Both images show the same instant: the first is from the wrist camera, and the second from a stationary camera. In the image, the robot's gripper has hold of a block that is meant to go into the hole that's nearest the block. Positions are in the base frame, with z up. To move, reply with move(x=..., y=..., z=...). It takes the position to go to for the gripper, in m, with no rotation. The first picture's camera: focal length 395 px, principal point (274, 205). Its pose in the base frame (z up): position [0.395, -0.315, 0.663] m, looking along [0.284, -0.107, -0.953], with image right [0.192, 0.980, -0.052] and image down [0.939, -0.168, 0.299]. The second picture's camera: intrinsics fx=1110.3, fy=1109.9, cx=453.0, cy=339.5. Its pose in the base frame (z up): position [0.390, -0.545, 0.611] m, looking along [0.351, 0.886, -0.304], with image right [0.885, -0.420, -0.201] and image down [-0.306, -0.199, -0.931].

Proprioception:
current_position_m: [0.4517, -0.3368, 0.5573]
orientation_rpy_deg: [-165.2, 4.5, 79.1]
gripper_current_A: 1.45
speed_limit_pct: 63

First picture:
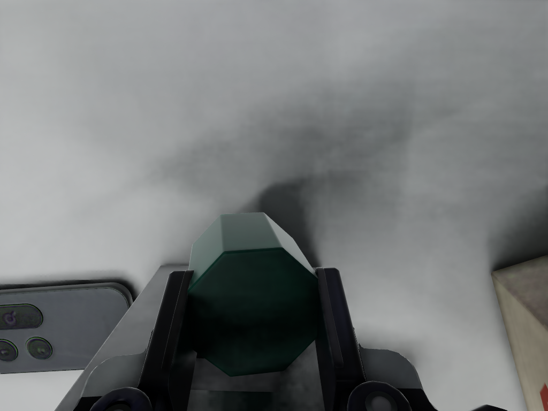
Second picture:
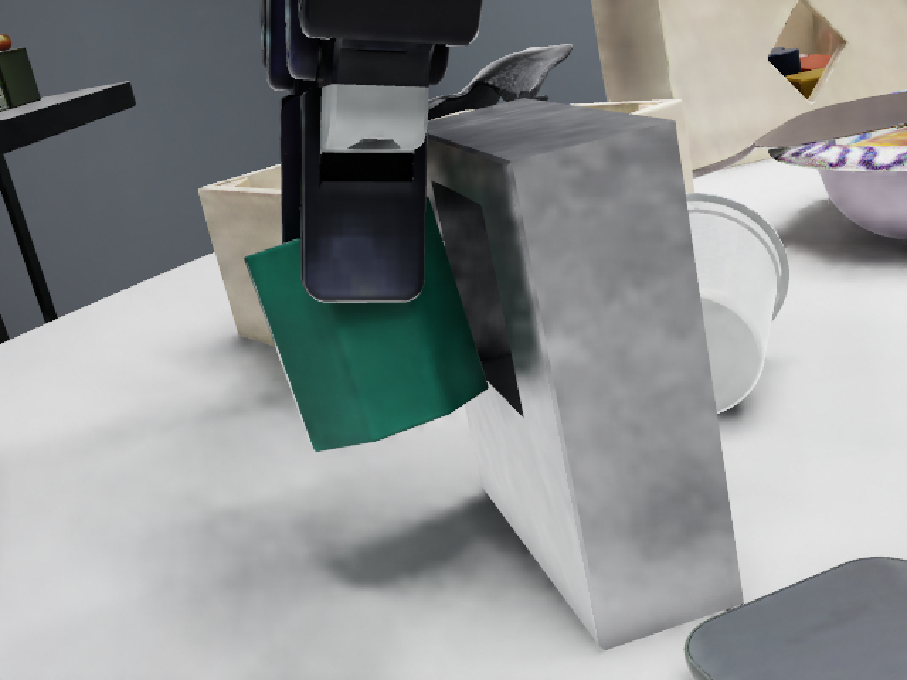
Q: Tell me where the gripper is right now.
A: [0.4517, -0.3368, 0.5573]
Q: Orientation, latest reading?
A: [-165.2, 4.5, 79.1]
